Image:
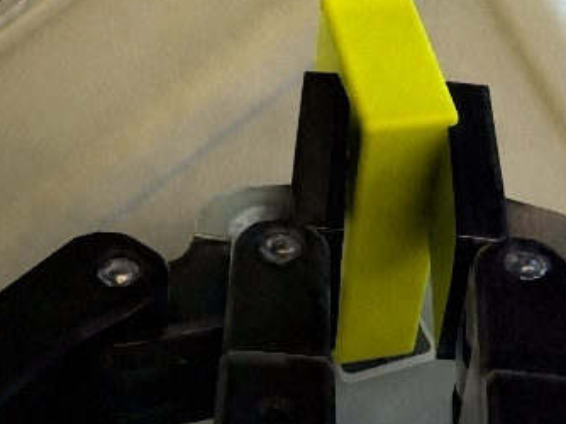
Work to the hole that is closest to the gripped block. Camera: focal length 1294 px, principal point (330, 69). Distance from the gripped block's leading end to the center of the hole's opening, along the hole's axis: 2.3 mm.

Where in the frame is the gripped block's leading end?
(355, 292)
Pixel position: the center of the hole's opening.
(355, 294)
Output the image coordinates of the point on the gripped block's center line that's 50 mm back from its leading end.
(381, 91)
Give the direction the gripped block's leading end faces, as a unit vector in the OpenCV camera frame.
[-0.07, 0.72, 0.69]
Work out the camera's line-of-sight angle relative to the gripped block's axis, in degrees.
37°
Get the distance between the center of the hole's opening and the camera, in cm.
23.4 cm
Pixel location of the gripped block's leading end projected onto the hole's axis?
(356, 285)
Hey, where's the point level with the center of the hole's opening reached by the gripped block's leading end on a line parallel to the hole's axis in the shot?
(354, 300)
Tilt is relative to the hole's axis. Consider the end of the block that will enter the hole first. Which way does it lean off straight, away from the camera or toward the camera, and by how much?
Away from the camera, 3°
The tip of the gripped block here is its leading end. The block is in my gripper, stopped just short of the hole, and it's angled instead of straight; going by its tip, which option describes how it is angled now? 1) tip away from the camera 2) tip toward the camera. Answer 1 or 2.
1
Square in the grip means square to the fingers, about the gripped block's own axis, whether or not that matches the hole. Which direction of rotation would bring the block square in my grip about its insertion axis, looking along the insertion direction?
Clockwise
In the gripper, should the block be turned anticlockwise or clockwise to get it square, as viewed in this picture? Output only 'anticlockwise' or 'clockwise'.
clockwise
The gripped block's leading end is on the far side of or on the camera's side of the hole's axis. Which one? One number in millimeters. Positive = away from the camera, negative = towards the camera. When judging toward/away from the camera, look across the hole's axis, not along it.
-1.5
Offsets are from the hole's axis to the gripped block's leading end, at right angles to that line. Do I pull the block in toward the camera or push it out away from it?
Push it out away from the camera, 1.5 mm.
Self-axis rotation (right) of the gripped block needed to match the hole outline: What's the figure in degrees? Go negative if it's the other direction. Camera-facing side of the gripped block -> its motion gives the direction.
9
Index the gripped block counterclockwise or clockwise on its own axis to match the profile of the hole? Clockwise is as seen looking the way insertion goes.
counterclockwise
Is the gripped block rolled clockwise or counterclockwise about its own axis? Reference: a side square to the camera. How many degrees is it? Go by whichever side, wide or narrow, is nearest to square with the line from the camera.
counterclockwise, 19°
